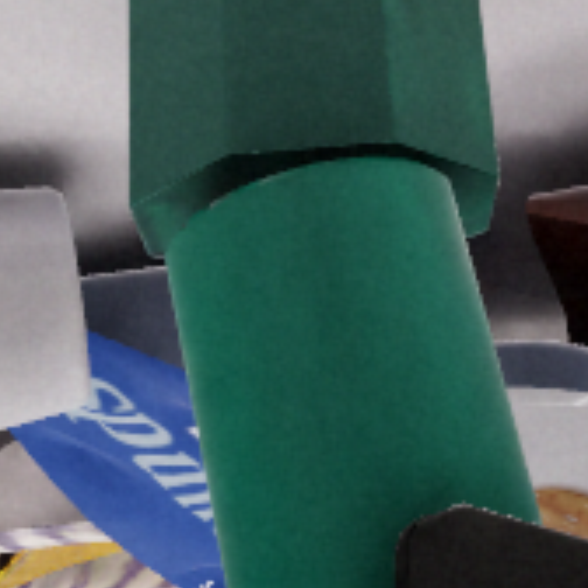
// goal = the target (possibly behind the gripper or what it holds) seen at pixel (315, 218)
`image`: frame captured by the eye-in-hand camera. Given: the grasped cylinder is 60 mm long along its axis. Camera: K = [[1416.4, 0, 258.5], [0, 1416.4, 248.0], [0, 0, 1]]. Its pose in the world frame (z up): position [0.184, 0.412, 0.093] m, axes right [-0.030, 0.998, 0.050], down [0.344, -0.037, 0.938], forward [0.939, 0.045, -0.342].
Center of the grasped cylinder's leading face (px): (306, 221)
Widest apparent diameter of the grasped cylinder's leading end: 293 px
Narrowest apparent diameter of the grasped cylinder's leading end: 106 px
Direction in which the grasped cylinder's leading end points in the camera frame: [-0.23, -0.91, 0.34]
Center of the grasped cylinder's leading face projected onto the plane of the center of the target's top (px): (304, 190)
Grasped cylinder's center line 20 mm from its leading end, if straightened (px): (319, 416)

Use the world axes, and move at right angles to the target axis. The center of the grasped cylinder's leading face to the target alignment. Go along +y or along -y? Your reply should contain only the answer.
+y

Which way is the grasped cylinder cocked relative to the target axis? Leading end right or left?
Left

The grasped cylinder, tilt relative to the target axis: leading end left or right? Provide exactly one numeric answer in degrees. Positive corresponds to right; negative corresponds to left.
-10.7

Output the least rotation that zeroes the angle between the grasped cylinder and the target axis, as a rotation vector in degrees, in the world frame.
[11, 1, 0]

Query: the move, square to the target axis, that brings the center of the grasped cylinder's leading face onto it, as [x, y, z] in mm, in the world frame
[7.8, 1.6, 0.0]

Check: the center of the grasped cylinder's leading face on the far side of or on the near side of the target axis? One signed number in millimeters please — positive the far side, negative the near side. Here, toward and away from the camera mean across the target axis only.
-8

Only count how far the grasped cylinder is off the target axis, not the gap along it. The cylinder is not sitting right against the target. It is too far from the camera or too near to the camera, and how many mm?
Too near to the camera, by 8 mm.

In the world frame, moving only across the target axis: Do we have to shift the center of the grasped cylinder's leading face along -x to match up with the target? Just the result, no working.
No
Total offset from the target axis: 8 mm
